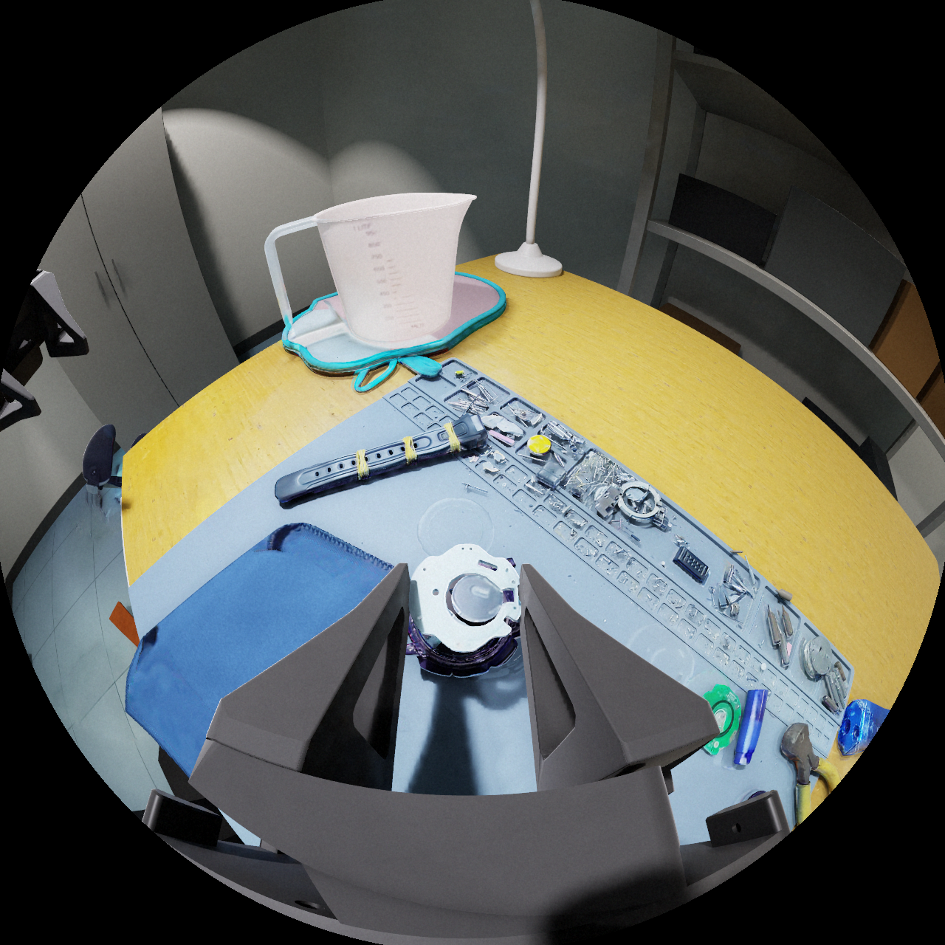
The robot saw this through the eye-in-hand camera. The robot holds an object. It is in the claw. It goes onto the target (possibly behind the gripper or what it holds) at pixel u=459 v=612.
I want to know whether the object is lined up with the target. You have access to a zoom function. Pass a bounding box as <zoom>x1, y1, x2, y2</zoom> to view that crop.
<zoom>410, 490, 620, 700</zoom>
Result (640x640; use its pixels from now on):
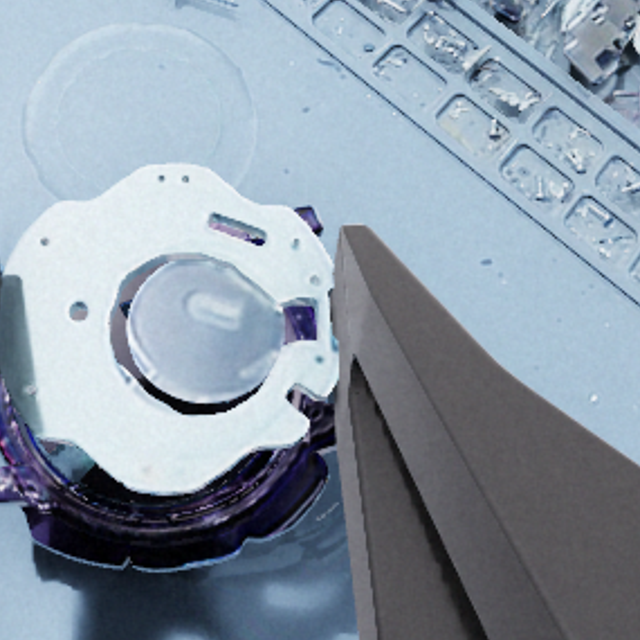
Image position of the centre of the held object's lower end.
(168, 327)
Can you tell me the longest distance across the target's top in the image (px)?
264
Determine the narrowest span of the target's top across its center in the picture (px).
247
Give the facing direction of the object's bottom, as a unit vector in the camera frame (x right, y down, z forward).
[0.02, 0.62, 0.78]
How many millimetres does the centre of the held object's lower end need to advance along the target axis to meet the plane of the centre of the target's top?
Can't tell exactly from nearly end-on: about 19 to 35 mm. A look from the side would settle it.
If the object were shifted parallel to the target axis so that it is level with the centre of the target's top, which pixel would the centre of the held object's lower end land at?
(170, 384)
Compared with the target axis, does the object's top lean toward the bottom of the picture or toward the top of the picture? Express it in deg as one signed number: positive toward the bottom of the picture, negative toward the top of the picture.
-2
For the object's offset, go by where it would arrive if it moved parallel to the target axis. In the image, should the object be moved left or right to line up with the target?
Left
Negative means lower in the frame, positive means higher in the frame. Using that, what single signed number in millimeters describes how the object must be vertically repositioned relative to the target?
+1.5 mm
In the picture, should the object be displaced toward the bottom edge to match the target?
No
